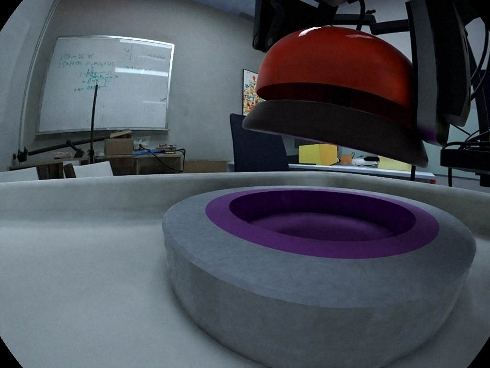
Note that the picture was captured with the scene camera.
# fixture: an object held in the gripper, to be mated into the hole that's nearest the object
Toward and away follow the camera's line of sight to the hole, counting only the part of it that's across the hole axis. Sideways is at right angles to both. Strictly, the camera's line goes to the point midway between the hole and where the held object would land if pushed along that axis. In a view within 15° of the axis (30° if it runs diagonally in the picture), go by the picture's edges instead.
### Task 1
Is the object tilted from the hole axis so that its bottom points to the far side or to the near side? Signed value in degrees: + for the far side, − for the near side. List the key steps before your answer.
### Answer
Bottom at [333, 146]
30 mm back along its center line: [343, 71]
If it were straight, that would be at [329, 73]
The difference has a component of 2.5 px to the near side
At about 1.03 px/mm, that's 2.5 / 1.03 = 2.4 mm
Its tail end leans asin(2.4 / 30) = 5° that way, so its bottom points to the far side
So: 5

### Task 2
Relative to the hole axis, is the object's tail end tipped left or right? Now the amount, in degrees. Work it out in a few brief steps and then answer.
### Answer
Bottom at [333, 146]
30 mm back along its center line: [343, 71]
If it were straight, that would be at [329, 73]
The difference has a component of 13.3 px right
At about 2.46 px/mm, that's 13.3 / 2.46 = 5.4 mm
Its tail end leans asin(5.4 / 30) = 10° that way, so its bottom points left
So: 10° right

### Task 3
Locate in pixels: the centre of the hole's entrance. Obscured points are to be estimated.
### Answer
[322, 204]

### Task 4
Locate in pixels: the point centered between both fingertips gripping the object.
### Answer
[336, 142]

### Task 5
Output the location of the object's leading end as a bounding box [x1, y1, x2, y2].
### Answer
[241, 129, 425, 171]

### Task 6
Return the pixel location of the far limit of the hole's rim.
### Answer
[324, 191]

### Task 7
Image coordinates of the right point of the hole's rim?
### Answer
[409, 210]

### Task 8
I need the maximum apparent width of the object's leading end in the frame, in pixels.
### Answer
189

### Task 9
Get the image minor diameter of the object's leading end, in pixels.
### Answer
5

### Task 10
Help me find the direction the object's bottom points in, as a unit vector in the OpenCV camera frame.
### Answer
[-0.14, 0.95, 0.27]

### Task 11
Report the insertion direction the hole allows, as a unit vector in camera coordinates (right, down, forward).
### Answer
[-0.01, 0.99, 0.12]

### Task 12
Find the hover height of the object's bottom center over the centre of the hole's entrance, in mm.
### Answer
22.7

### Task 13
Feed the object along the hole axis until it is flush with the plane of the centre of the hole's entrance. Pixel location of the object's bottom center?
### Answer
[330, 205]
